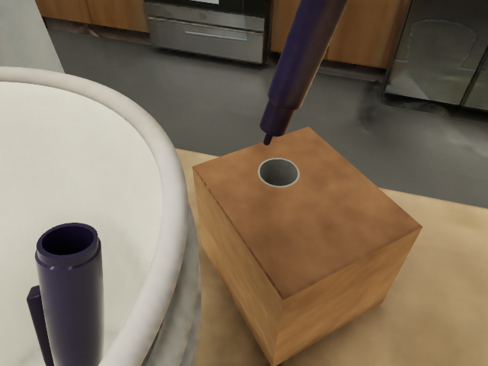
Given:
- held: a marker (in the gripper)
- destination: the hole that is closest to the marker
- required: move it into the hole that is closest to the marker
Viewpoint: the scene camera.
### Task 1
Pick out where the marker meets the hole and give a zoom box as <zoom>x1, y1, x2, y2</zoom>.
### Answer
<zoom>170, 10, 390, 230</zoom>
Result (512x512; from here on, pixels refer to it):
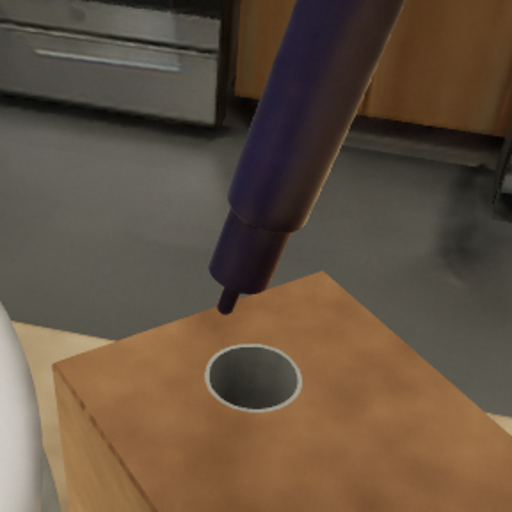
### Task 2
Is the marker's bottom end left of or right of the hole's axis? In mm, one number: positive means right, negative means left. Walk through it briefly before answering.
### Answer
Leading end at (222, 312), hole at (253, 376)
Gap along the axis ≈ 11.9 mm
Pushed straight in, it lands at (219, 371)
Its miss has a component of 34.3 px left
Scale that way ≈ 6.24 px/mm
Offset = 34.3 / 6.24 = 5.5 mm
Answer: -5.5
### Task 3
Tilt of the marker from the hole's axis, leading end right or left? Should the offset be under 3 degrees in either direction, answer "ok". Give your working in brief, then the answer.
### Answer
Leading end at (222, 312)
30 mm back along its center line: (295, 137)
If it were straight, that would be at (233, 128)
The difference has a component of 62.0 px right
At about 7.83 px/mm, that's 62.0 / 7.83 = 7.9 mm
Its tail end leans asin(7.9 / 30) = 15° that way, so its leading end points left
Answer: Left
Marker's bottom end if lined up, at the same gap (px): (258, 318)
